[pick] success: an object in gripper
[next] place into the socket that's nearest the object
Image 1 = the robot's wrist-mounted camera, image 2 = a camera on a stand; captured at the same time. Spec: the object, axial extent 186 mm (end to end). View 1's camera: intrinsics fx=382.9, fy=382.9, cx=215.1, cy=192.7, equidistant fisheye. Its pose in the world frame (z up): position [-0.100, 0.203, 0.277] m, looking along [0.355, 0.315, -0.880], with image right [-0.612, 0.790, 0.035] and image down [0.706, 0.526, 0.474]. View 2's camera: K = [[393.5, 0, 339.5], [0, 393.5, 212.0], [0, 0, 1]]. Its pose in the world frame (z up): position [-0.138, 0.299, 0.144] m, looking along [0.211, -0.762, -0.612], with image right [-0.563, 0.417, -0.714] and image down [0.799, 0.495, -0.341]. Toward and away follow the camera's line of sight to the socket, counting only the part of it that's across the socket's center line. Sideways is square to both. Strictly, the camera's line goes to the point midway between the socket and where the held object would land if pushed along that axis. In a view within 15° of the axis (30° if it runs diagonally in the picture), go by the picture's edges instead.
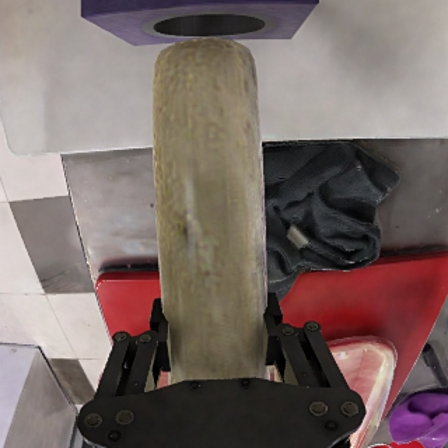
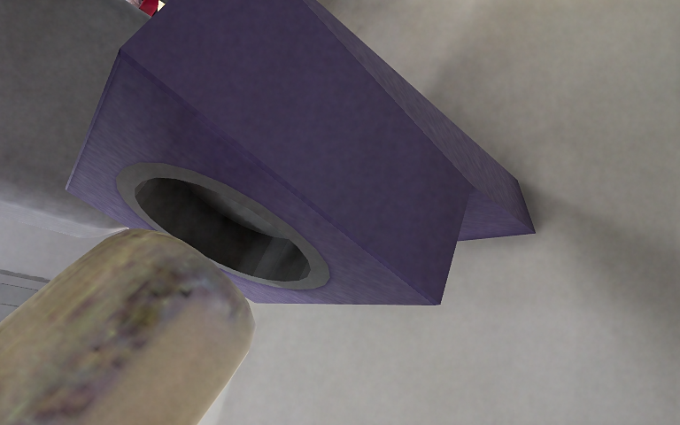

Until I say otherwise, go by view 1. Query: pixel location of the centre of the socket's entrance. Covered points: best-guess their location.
[209, 26]
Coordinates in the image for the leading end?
[204, 49]
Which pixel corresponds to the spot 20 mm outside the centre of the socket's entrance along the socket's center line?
[210, 69]
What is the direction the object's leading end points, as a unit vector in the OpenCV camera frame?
[-0.04, -1.00, 0.00]
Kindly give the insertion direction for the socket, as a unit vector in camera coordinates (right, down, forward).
[-0.03, -0.98, -0.22]
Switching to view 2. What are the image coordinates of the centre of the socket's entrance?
[221, 237]
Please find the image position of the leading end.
[198, 274]
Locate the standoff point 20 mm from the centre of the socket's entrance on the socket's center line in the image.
[178, 308]
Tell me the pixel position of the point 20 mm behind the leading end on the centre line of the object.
[134, 342]
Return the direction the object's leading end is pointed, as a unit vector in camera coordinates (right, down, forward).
[0.49, -0.66, 0.57]
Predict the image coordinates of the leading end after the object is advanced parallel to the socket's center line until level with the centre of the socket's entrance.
[219, 239]
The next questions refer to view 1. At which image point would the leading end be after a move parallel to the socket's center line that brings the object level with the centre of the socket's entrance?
[203, 27]
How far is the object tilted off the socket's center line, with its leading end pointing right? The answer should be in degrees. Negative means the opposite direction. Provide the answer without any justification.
-0.4
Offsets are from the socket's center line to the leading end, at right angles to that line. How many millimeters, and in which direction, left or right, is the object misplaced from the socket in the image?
2.5 mm, left
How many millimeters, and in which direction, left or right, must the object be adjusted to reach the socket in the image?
2.5 mm, right
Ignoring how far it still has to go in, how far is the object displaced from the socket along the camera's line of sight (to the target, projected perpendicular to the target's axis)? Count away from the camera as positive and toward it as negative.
+0.6 mm
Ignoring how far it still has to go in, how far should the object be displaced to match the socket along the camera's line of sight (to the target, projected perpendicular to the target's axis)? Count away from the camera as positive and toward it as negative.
-0.6 mm
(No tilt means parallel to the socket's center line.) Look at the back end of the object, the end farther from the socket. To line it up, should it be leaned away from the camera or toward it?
Away
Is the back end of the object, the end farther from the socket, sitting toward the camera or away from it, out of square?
Toward the camera
